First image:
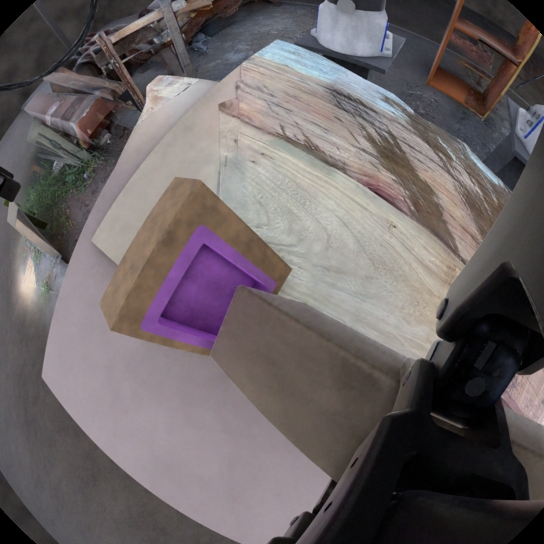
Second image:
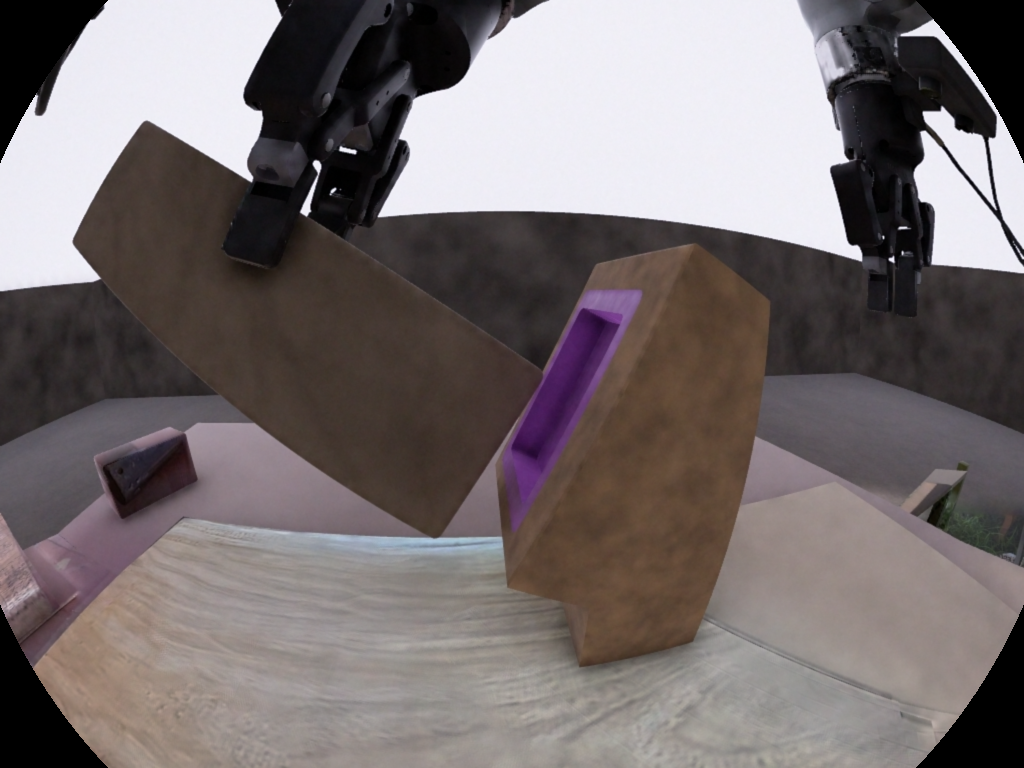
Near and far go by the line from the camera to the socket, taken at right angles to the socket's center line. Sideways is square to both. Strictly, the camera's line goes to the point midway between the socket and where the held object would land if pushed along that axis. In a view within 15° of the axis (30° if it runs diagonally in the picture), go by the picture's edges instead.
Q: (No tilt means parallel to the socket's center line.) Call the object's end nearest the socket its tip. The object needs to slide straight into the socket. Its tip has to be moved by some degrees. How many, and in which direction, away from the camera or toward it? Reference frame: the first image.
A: 8.4 degrees, toward the camera.
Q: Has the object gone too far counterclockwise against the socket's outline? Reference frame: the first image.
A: Yes
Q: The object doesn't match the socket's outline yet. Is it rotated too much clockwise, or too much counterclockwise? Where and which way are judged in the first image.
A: It's rotated too much counterclockwise.
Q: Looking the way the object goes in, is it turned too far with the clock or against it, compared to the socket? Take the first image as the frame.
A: Against it
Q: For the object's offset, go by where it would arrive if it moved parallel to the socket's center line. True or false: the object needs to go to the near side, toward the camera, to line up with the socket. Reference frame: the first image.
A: True
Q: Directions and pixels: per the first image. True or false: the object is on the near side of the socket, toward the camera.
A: False
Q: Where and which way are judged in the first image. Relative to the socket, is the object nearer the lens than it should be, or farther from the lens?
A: Farther
